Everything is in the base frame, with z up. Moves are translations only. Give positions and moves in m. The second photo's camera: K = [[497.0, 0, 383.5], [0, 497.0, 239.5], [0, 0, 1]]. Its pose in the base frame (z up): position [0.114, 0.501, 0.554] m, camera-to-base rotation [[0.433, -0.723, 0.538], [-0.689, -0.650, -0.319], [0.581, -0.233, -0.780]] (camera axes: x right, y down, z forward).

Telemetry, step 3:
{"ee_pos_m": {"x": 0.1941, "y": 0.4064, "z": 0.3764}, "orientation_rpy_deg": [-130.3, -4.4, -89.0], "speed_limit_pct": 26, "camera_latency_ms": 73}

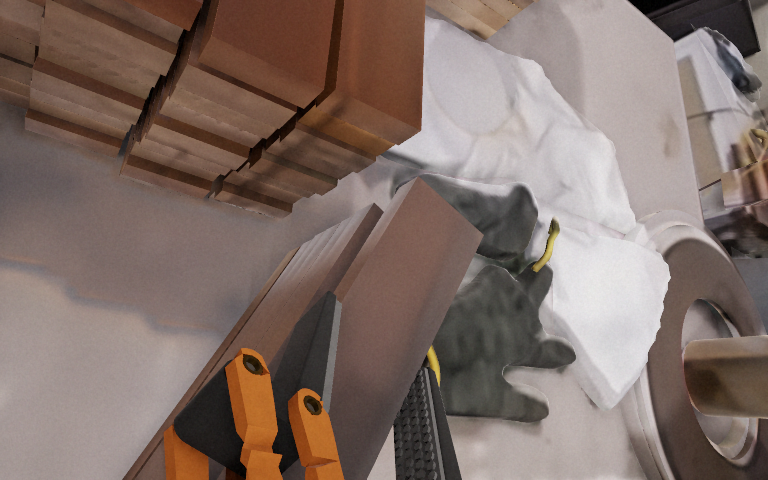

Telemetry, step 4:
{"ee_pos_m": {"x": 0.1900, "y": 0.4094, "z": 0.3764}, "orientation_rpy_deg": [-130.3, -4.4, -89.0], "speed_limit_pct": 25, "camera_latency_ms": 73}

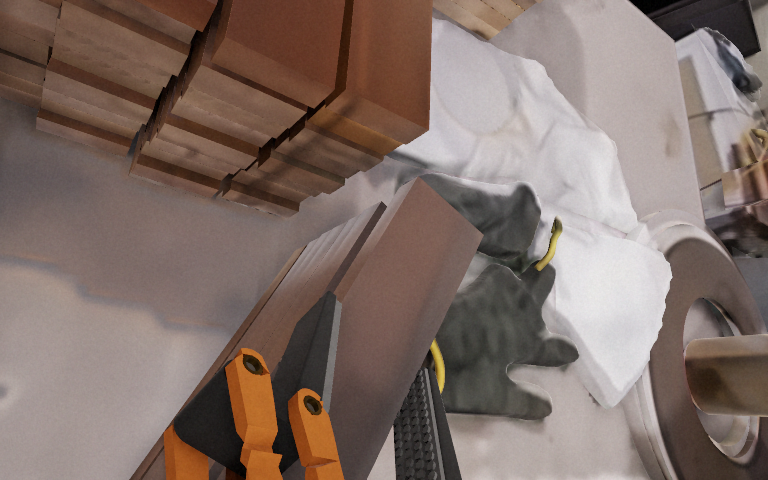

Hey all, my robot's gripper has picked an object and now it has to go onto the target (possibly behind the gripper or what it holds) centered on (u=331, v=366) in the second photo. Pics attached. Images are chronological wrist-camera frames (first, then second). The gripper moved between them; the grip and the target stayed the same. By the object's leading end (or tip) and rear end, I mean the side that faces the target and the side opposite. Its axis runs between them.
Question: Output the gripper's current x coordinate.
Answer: 0.1900 m
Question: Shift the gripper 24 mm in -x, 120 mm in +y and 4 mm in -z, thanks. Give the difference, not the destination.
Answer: {"x": -0.0240, "y": 0.1200, "z": -0.0040}
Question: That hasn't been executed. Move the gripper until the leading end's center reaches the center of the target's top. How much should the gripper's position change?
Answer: {"x": -0.0002, "y": -0.0003, "z": -0.0144}
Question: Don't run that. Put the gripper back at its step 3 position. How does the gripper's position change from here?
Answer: {"x": 0.0041, "y": -0.0030, "z": 0.0000}
